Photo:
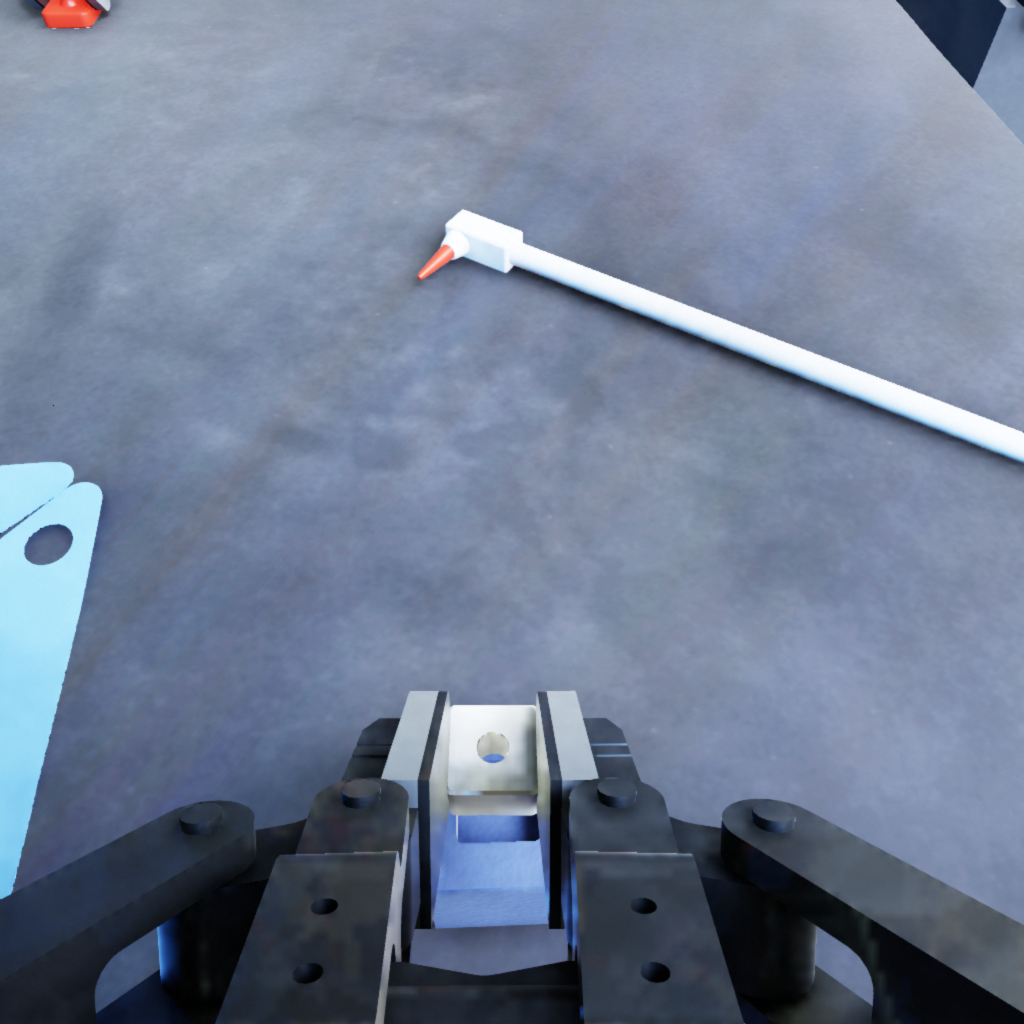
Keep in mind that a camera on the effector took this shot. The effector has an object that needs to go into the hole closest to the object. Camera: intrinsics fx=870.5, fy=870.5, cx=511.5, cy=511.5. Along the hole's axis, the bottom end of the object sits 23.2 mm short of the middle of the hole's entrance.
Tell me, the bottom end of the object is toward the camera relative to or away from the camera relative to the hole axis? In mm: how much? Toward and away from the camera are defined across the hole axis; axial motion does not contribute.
Toward, 2.9 mm
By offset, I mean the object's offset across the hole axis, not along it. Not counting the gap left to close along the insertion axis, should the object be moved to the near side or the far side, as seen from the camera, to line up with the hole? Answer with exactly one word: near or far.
far
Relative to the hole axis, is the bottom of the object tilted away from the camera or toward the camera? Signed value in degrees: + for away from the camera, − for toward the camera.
1.1
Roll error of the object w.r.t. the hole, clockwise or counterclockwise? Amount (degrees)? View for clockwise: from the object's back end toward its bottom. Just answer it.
Clockwise, 2.3°
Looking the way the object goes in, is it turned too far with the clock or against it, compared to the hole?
With it
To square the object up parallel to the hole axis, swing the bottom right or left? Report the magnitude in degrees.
Left, 0.2°
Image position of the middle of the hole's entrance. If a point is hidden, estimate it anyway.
(497, 799)
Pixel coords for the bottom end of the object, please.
(494, 771)
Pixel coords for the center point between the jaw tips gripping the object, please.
(492, 760)
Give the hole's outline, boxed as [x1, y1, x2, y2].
[456, 758, 541, 843]
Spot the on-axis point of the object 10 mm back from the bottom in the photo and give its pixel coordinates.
(493, 751)
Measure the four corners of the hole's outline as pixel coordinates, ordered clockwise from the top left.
(456, 761), (536, 758), (541, 840), (456, 843)
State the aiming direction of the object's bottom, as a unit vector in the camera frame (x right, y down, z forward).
[0.00, 0.60, 0.80]
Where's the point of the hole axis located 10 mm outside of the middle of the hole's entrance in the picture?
(497, 782)
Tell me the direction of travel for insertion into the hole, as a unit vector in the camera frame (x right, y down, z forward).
[0.00, 0.61, 0.79]
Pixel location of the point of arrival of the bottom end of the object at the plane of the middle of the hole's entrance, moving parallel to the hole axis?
(495, 814)
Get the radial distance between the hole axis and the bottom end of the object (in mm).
3.0 mm
